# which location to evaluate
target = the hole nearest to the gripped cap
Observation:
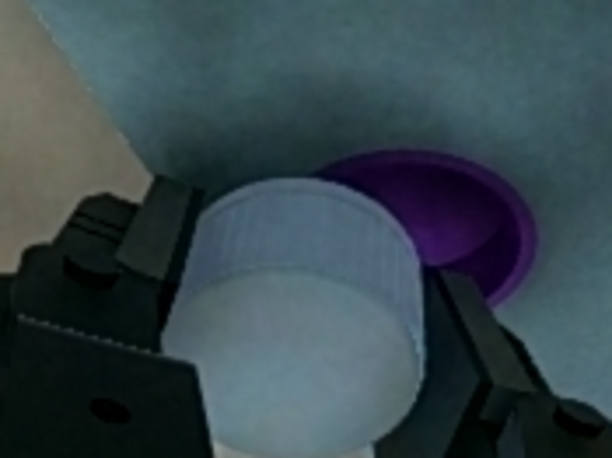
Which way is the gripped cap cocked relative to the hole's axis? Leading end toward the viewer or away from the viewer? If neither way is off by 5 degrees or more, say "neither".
away

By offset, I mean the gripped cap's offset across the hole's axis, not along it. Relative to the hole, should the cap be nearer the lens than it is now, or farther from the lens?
Farther

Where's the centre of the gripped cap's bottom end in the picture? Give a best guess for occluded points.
(298, 282)

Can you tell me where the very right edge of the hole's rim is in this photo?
(520, 253)

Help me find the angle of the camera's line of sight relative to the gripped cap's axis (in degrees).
35.2 degrees

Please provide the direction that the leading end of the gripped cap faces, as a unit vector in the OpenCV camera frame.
[0.08, -0.32, 0.94]

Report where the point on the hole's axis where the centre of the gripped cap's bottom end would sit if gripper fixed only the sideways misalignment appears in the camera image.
(402, 309)
